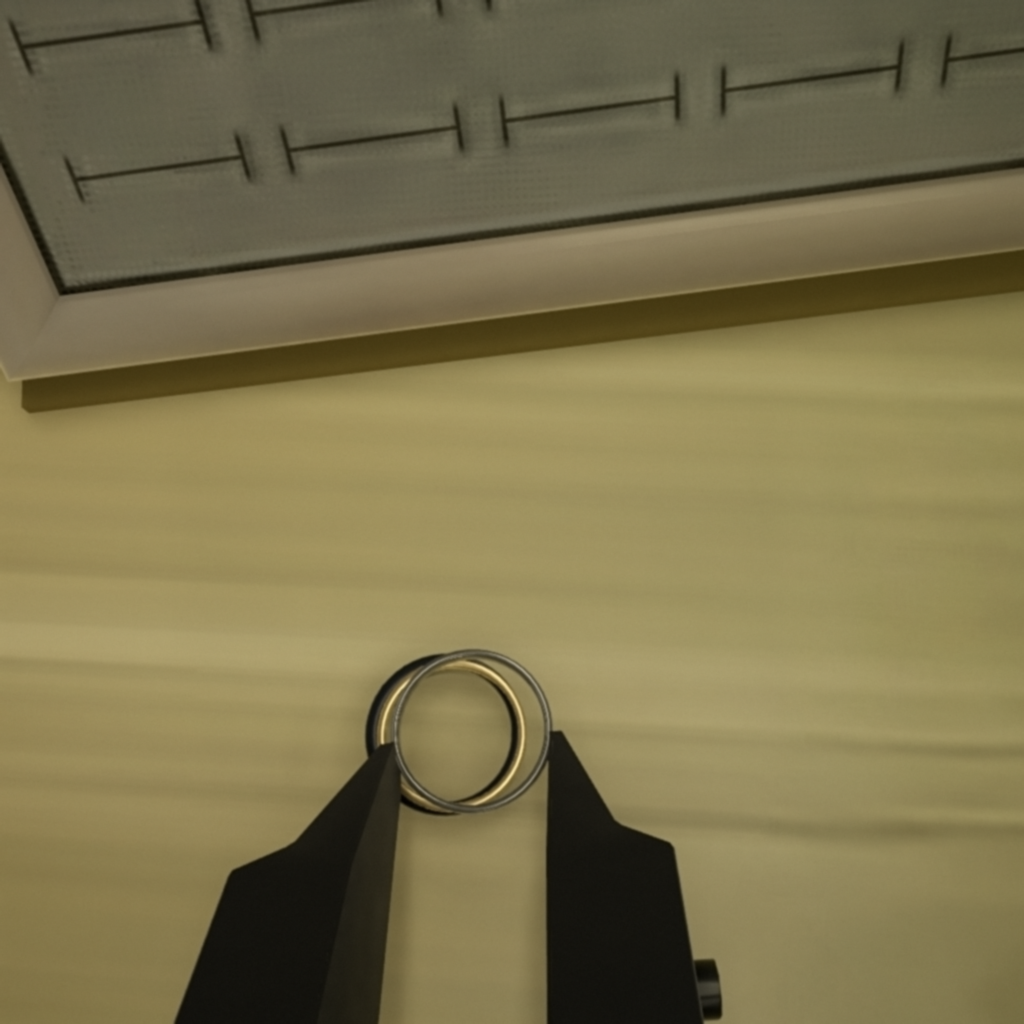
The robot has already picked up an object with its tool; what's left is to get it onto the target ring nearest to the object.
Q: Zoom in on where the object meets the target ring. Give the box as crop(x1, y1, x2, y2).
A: crop(270, 590, 620, 940)
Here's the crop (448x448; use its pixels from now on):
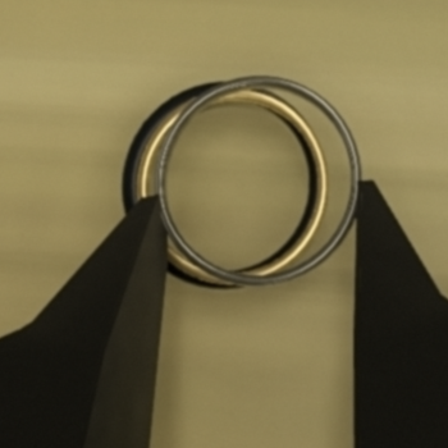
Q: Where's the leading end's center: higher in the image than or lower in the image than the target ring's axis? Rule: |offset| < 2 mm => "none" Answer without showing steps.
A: none
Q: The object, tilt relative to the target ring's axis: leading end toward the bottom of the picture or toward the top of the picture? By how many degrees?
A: down, 1°
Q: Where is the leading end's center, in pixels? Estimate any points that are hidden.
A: [259, 181]
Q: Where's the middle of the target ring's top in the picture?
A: [231, 184]
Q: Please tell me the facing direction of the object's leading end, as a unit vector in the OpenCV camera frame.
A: [0.07, 0.31, 0.95]
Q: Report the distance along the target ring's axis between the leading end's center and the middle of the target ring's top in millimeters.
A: Can't tell exactly when looking along the axis: probably 0 to 16 mm. A side view would settle it.
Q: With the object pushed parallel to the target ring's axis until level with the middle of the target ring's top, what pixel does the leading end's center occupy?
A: [270, 193]
